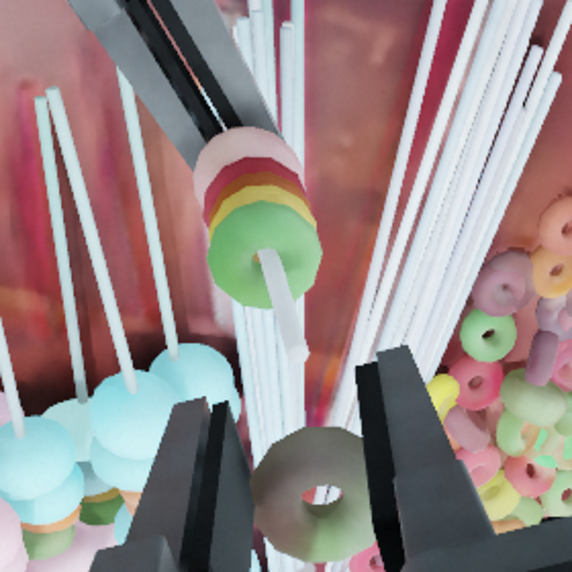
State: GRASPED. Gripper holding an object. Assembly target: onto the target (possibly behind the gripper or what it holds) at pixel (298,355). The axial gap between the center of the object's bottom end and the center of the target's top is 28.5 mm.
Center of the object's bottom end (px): (320, 478)
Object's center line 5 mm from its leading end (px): (322, 500)
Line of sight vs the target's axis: 30.6 degrees
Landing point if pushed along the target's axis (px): (286, 366)
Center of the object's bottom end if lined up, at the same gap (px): (334, 465)

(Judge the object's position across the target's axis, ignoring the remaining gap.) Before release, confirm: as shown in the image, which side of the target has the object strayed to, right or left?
Left

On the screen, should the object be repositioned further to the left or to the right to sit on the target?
It should be repositioned further to the right.

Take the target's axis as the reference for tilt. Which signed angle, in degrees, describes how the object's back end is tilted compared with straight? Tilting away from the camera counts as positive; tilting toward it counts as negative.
-3.1°

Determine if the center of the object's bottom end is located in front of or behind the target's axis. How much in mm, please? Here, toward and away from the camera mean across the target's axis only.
1.2 mm behind

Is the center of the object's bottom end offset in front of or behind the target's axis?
Behind
